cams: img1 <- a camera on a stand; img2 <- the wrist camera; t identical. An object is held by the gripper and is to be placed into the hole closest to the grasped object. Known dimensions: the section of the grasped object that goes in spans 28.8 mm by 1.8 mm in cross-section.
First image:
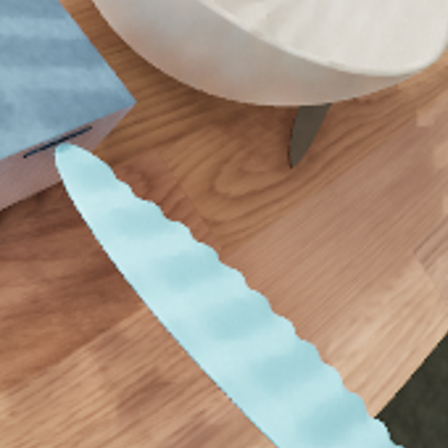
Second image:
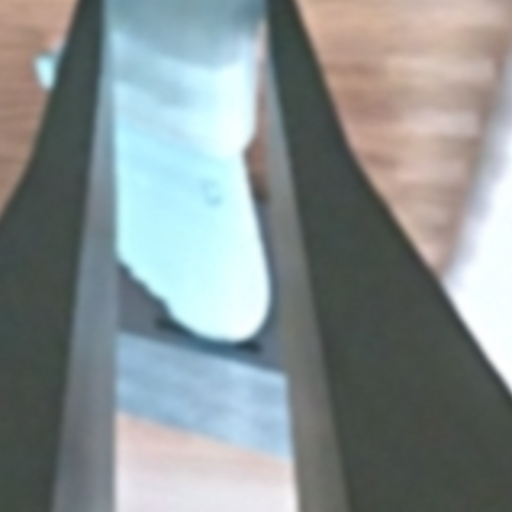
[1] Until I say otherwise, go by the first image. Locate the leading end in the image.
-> (61,144)
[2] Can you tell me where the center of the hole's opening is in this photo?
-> (59,141)
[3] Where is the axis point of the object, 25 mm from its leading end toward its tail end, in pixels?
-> (112,203)
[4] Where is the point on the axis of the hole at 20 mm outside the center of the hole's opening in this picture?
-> (98,194)
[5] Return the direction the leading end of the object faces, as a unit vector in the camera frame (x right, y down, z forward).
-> [-0.60, -0.66, 0.45]
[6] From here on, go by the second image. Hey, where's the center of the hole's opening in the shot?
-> (206,335)
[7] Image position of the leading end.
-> (207,333)
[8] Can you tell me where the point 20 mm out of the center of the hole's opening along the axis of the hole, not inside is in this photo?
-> (201,299)
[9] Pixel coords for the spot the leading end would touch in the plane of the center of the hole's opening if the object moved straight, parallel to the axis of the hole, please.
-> (207,335)
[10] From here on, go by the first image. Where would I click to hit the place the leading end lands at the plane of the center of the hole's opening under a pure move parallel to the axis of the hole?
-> (59,141)
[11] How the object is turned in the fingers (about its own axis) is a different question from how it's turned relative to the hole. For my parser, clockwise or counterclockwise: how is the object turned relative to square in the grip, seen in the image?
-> clockwise
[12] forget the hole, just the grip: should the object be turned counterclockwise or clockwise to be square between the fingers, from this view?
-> counterclockwise
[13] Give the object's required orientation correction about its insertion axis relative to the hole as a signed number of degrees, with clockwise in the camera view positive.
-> -4.2°
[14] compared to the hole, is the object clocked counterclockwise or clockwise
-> clockwise
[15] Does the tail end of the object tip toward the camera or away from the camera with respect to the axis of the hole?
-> toward
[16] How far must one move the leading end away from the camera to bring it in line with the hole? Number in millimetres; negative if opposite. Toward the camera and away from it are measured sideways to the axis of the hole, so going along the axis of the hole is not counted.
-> 0.0
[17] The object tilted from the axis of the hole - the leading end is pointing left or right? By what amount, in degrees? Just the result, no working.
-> left, 4.4°
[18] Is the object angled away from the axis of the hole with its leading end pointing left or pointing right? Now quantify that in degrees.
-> left, 4.4°
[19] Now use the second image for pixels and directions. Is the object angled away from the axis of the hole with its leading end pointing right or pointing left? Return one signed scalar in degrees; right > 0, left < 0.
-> -0.1
